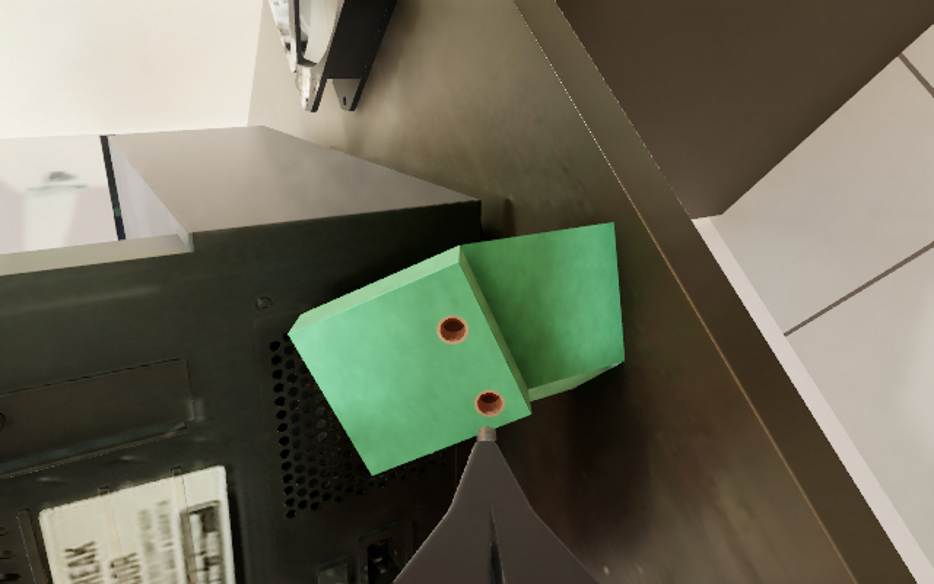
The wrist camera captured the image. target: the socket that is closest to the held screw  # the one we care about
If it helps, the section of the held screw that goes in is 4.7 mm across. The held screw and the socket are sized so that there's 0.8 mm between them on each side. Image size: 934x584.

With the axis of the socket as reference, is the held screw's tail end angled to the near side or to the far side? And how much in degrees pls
Unclear from this view: probably between 4° to the far side and 40° to the far side. I'd look again from closer, or from another side.

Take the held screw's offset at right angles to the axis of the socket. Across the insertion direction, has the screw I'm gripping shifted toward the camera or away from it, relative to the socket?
It has shifted away from the camera.

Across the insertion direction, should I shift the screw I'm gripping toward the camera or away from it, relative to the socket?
I should shift it toward the camera.

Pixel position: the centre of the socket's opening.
(489, 403)

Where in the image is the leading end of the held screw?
(486, 432)

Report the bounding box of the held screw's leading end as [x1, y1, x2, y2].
[477, 424, 496, 439]

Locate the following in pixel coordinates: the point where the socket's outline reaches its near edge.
(489, 392)

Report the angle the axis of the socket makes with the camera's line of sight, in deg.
30°

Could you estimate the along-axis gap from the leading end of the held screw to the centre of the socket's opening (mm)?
10.8 mm

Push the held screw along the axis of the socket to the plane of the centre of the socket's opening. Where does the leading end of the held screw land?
(486, 409)
